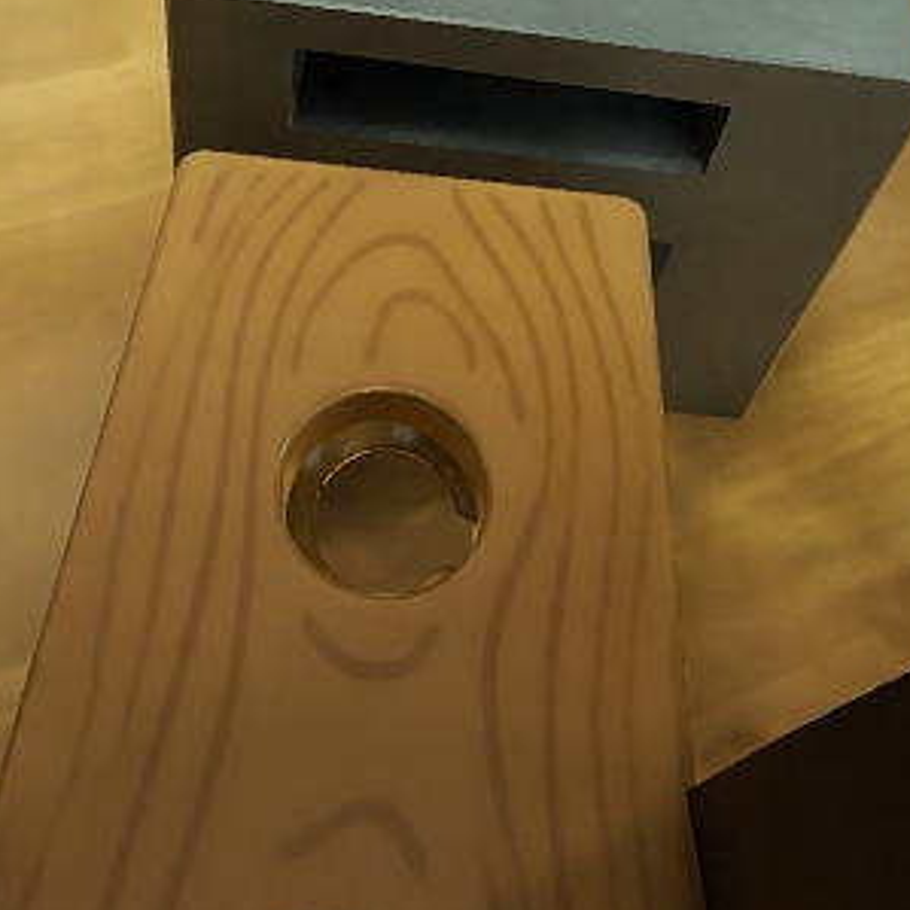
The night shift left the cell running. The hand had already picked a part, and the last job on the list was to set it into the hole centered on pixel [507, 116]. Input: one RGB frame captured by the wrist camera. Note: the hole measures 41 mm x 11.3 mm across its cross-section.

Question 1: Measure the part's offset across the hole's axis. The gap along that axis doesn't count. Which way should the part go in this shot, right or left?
It should go right.

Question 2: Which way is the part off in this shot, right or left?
It's off to the left.

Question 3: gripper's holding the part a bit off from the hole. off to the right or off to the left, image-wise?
to the left

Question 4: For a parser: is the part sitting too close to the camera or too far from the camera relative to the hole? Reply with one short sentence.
It is too far from the camera.

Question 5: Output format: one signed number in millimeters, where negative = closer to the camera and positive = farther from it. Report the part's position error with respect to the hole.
1.2

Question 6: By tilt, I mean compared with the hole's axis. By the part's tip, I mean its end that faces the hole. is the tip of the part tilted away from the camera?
no

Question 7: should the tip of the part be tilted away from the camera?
yes

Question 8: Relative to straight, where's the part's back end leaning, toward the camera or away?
It's leaning away from the camera.

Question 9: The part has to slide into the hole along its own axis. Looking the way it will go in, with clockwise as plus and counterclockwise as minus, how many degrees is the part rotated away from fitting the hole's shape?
-3°
